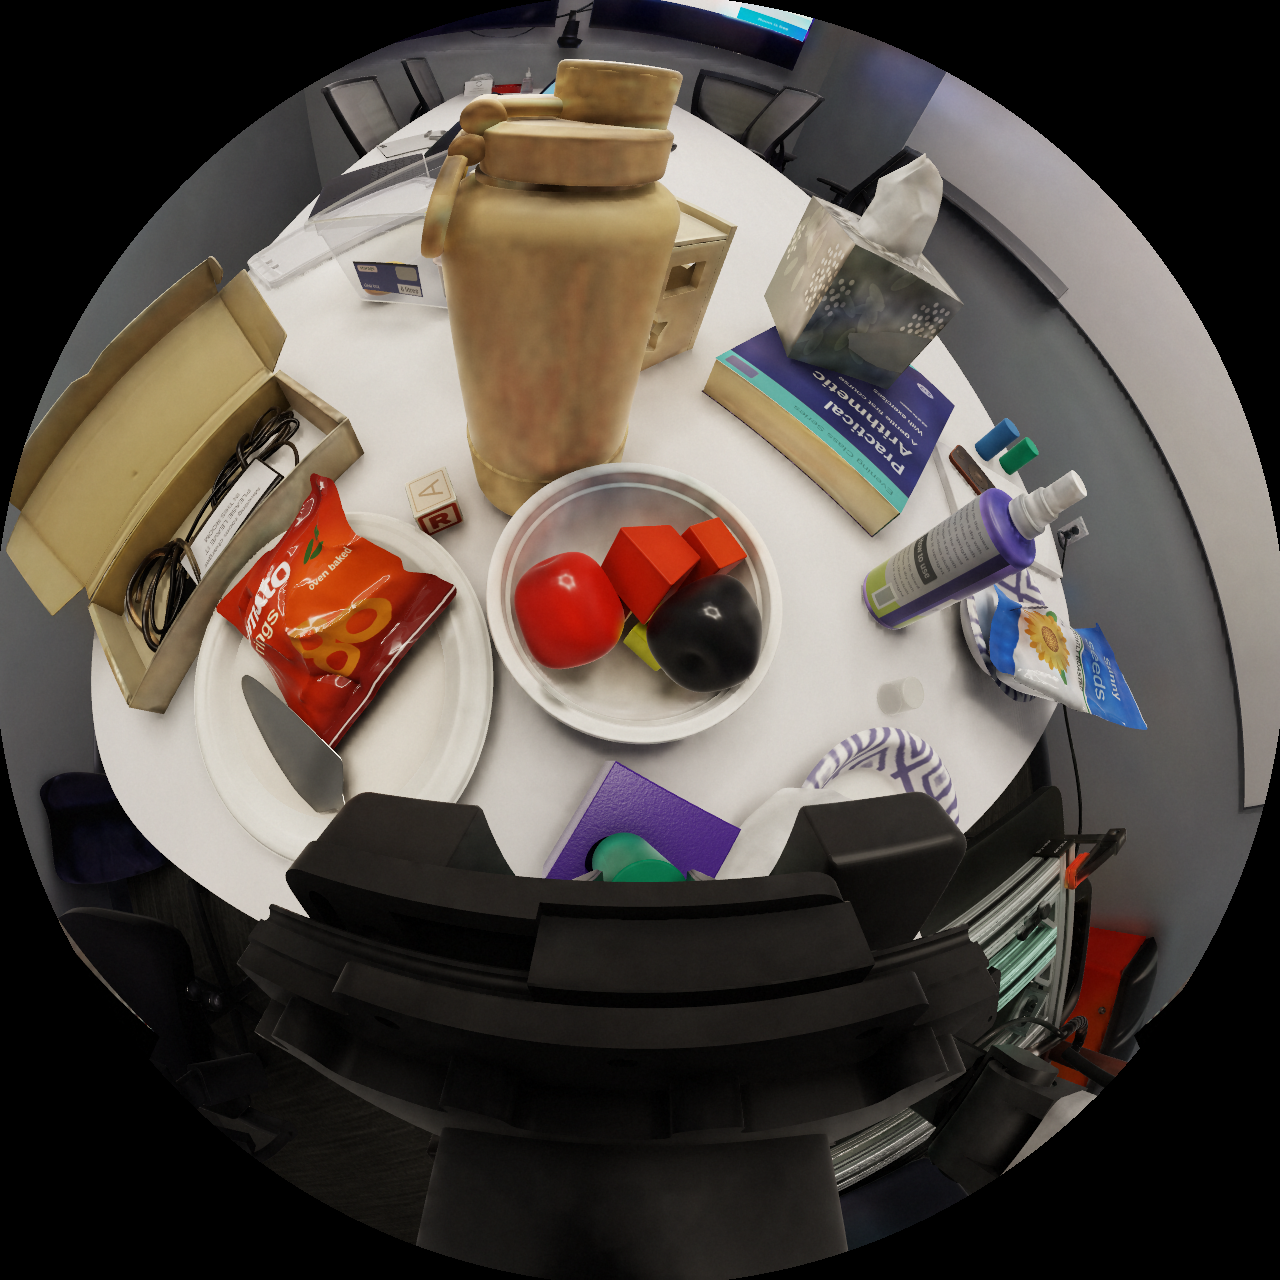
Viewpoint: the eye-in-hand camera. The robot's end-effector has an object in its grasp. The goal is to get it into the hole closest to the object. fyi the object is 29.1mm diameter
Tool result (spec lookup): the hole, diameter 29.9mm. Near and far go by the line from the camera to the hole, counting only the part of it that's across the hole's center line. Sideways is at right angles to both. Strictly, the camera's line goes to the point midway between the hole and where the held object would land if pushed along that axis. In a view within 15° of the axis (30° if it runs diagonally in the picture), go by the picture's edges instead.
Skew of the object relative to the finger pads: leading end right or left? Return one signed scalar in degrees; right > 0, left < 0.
-11
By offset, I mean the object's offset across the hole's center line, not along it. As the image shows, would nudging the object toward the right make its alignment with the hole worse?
Yes
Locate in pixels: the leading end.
(623, 861)
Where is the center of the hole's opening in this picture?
(616, 865)
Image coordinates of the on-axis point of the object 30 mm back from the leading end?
(634, 878)
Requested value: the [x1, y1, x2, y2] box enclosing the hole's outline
[584, 834, 648, 894]
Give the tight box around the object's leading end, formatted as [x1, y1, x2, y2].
[592, 832, 653, 890]
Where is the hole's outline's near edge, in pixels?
(601, 838)
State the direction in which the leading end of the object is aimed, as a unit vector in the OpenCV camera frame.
[-0.18, 0.26, 0.95]
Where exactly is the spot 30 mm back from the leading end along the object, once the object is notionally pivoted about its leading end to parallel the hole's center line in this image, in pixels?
(633, 877)
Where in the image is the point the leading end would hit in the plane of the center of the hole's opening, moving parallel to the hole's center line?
(622, 861)
